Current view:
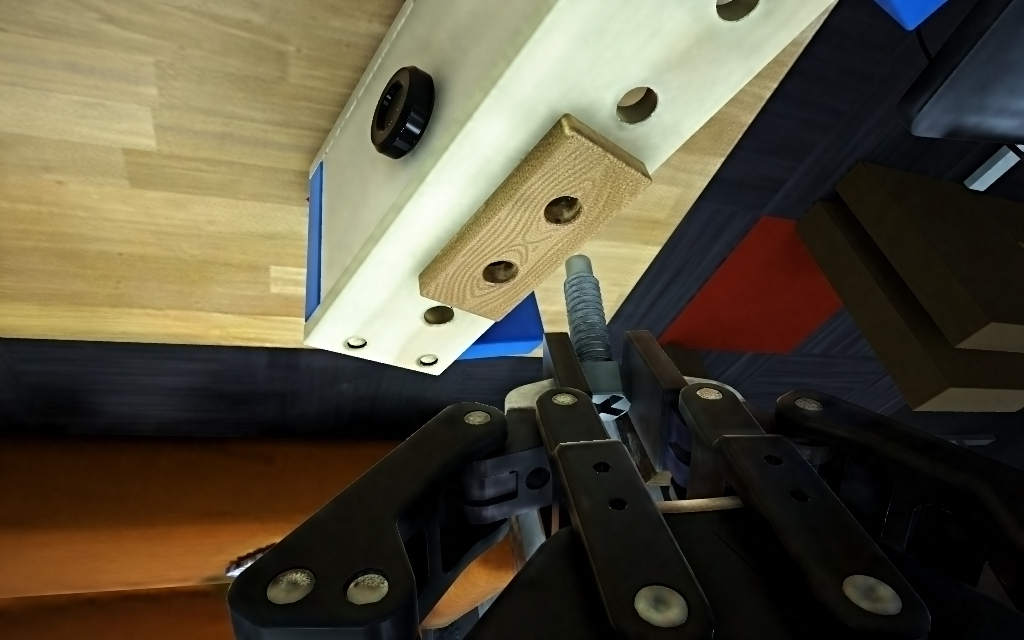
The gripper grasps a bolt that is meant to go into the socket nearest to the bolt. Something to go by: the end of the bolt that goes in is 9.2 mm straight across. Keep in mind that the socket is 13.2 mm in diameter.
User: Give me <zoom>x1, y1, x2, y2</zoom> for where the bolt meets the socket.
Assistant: <zoom>480, 150, 690, 360</zoom>
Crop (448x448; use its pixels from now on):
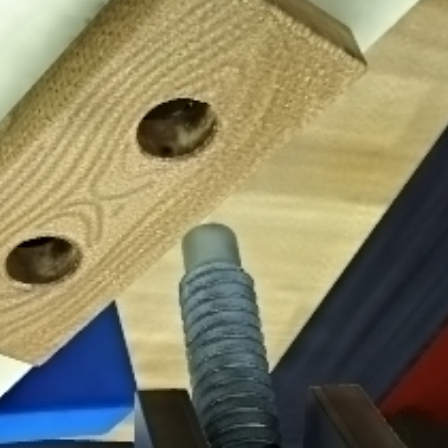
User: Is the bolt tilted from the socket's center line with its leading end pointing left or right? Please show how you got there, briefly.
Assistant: Leading end at (208, 239)
30 mm back along its center line: (234, 405)
If it were straight, that would be at (260, 400)
The difference has a component of 26.5 px left
At about 7.32 px/mm, that's 26.5 / 7.32 = 3.6 mm
Its tail end leans asin(3.6 / 30) = 7° that way, so its leading end points right
Answer: Right
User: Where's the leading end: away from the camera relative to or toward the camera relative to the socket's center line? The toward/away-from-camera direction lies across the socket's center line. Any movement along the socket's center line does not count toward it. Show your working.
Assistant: Leading end at (208, 239), socket at (176, 130)
Gap along the axis ≈ 25.7 mm
Pushed straight in, it lands at (170, 123)
Its miss has a component of 8.4 px toward the camera
Scale that way ≈ 4.34 px/mm
Offset = 8.4 / 4.34 = 1.9 mm
Answer: Toward
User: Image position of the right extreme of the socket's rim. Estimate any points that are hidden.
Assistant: (215, 117)
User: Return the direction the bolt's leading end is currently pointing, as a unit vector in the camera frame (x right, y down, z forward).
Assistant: [-0.06, -0.82, 0.57]
